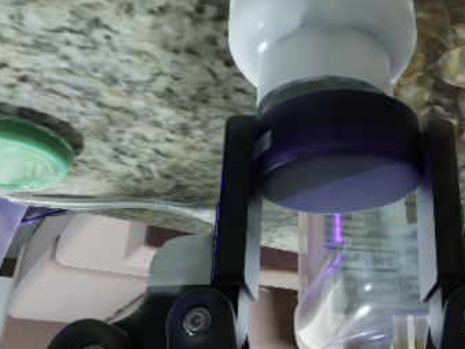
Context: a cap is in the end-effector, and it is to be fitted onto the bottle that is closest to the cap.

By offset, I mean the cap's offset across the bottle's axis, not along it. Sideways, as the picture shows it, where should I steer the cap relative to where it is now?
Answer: Further left
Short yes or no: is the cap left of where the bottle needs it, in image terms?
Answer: No
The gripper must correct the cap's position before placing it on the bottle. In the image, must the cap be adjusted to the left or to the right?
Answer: To the left
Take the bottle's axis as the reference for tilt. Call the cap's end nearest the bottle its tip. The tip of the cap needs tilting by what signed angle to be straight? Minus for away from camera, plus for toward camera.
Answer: -3.4°
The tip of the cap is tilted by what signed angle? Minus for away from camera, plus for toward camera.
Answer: +3.4°
